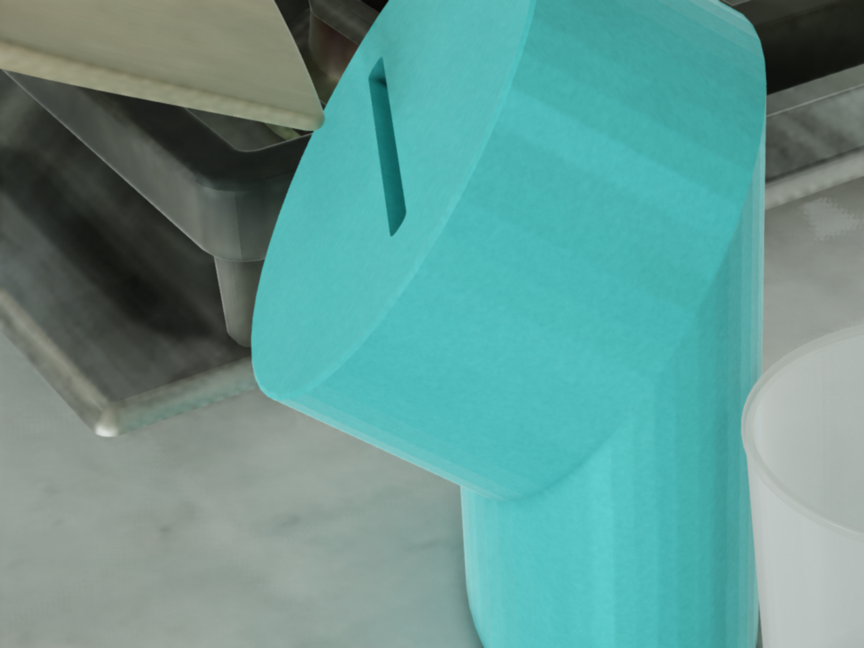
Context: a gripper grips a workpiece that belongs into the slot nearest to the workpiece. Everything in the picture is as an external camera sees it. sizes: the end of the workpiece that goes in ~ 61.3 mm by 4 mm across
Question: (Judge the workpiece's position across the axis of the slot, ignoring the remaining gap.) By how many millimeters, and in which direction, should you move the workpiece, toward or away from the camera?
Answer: 29.0 mm toward the camera
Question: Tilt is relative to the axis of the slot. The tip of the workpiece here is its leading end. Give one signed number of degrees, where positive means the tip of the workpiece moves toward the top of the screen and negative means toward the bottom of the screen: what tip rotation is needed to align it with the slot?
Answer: -14
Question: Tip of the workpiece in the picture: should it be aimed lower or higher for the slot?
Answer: lower
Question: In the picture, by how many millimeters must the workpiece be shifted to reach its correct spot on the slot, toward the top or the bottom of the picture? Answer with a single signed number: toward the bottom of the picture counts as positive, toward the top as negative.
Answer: +6.0 mm
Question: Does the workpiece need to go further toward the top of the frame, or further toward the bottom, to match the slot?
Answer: Further toward the bottom
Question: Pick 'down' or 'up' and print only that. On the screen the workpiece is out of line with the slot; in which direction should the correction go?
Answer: down
